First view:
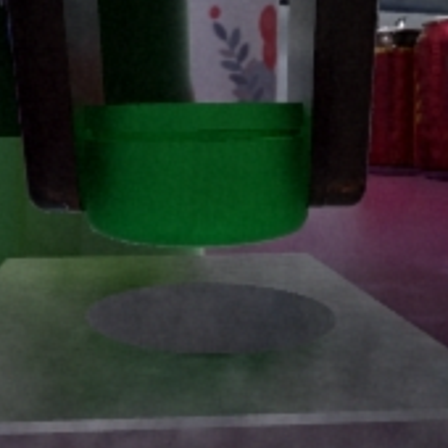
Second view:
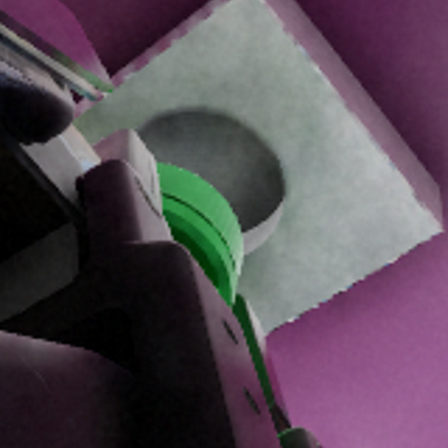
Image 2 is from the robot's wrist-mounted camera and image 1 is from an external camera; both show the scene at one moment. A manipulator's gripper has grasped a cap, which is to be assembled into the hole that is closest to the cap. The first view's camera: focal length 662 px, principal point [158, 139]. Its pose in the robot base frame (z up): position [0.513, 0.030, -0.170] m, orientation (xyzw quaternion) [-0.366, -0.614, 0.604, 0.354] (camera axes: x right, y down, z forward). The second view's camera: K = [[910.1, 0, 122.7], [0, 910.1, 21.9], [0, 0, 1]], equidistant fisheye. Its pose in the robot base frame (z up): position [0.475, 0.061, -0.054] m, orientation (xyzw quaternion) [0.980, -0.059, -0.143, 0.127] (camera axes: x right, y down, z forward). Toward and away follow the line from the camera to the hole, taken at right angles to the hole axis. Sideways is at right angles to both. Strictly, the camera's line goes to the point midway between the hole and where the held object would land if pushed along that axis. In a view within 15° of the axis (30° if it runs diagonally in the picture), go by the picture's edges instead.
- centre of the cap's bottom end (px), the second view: [157, 236]
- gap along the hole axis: 9.1 mm
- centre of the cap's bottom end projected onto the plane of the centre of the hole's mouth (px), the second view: [169, 212]
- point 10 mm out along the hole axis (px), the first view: [208, 230]
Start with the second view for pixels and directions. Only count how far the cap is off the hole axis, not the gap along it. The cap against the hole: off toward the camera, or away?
away
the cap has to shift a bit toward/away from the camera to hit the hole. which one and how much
toward, 6.7 mm
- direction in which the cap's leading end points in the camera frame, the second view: [0.24, -0.26, 0.93]
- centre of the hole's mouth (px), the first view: [209, 311]
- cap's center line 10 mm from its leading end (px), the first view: [194, 153]
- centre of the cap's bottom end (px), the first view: [195, 228]
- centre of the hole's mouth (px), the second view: [197, 188]
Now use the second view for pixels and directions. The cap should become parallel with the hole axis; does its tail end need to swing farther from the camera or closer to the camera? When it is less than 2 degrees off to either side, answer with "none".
none
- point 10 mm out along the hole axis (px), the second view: [186, 214]
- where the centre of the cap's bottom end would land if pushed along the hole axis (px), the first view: [196, 296]
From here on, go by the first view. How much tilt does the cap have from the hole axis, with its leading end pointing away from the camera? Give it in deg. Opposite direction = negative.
1
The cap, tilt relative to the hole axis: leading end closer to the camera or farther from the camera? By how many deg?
1 degree farther
